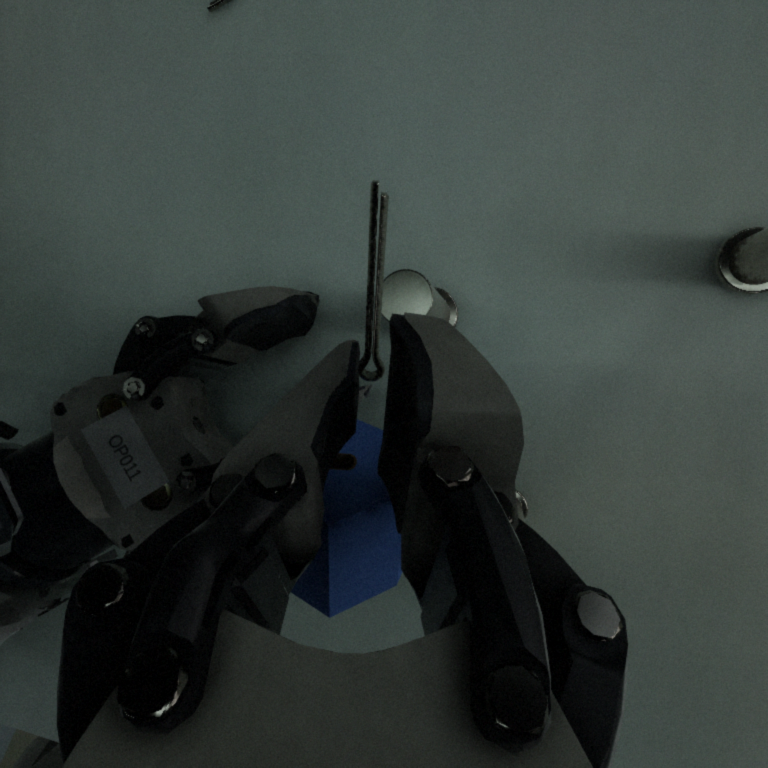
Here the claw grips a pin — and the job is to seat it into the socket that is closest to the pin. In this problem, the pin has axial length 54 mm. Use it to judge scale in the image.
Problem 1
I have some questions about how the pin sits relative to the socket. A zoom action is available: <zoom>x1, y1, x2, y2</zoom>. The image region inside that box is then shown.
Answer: <zoom>150, 240, 430, 520</zoom>
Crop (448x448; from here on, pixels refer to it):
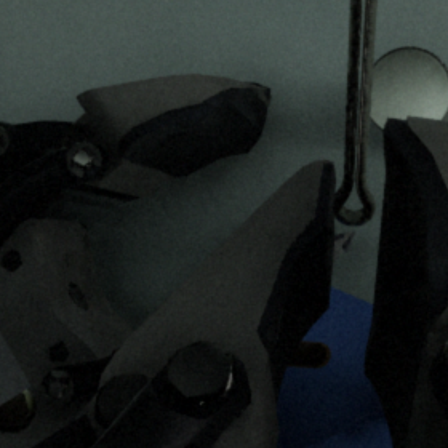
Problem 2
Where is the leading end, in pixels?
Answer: (352,224)
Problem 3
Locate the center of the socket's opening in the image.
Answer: (300,353)
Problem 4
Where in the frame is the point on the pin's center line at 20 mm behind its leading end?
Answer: (357,126)
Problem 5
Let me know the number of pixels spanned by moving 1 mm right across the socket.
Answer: 4.9
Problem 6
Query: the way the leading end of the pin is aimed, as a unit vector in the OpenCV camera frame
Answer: [-0.06, 0.79, 0.60]
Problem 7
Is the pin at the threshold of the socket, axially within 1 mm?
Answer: No
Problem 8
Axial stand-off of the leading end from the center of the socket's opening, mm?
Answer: 31.9 mm
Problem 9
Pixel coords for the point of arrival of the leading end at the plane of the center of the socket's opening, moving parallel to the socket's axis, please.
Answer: (346,354)
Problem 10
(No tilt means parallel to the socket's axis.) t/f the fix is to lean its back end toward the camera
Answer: false
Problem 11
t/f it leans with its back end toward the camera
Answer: true
